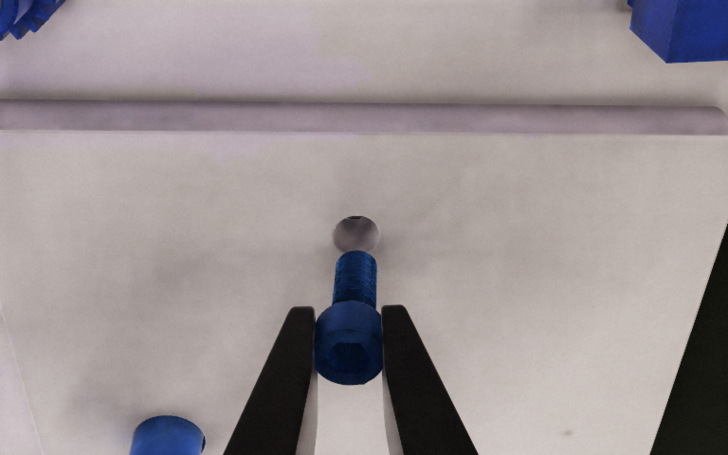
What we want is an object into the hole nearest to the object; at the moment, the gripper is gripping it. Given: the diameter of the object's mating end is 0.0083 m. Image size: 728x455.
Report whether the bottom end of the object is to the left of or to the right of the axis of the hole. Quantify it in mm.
Left, 0.3 mm
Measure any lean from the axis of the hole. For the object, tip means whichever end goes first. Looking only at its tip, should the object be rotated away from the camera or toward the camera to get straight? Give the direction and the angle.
Toward the camera, 2°
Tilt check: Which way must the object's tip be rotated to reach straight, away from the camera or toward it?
The tip must be rotated 2° toward the camera.
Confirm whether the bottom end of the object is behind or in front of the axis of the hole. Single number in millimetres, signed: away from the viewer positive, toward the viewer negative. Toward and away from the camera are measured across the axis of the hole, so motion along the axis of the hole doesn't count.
4.3
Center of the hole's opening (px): (356, 235)
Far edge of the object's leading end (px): (357, 283)
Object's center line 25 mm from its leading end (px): (349, 347)
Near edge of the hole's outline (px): (355, 216)
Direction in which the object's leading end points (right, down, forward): [0.04, -0.51, 0.86]
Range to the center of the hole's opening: 15.6 cm
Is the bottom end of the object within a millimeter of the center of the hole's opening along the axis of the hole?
No
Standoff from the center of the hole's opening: 4.4 mm
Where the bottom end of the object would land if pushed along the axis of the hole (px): (355, 253)
